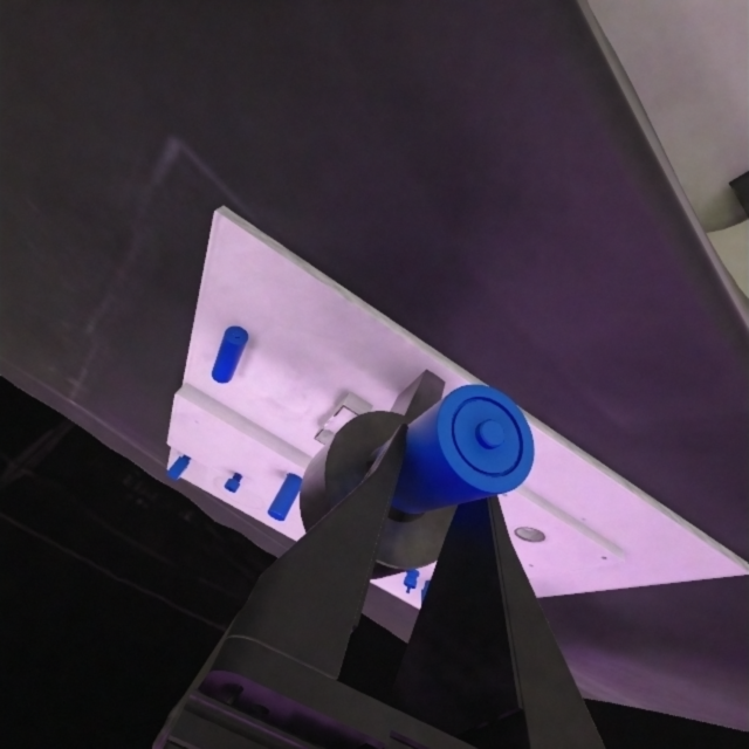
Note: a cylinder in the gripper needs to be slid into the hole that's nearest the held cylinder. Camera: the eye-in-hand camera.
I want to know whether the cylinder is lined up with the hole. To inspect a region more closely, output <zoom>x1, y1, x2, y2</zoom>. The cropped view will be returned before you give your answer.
<zoom>340, 350, 570, 580</zoom>
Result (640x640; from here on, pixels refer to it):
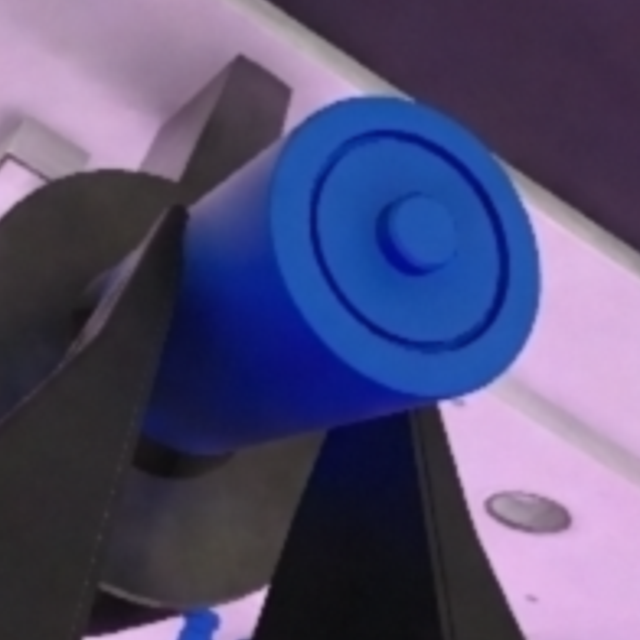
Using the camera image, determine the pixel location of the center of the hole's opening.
[164, 364]
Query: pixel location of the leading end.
[195, 340]
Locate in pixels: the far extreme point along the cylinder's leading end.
[275, 292]
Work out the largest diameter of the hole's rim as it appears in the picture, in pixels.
227
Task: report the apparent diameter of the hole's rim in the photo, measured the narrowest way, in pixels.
178
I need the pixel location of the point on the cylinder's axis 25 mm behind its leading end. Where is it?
[269, 304]
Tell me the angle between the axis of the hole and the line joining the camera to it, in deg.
36
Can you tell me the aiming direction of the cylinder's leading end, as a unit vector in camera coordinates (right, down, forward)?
[-0.31, 0.41, 0.86]
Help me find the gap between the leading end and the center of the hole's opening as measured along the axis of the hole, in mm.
8
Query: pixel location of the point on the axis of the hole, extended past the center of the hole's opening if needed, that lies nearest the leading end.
[189, 349]
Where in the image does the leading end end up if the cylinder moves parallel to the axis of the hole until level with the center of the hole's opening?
[169, 356]
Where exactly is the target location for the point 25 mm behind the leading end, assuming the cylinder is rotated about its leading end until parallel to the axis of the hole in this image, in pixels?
[293, 280]
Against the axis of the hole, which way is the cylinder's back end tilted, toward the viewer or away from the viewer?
toward
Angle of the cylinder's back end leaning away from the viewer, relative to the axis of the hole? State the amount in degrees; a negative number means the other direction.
-13
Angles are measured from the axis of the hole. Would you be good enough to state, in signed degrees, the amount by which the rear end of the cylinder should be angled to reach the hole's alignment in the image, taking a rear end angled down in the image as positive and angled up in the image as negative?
-2°
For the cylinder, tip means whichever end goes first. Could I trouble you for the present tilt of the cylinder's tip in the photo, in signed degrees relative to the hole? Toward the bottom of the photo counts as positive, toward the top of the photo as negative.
-2°
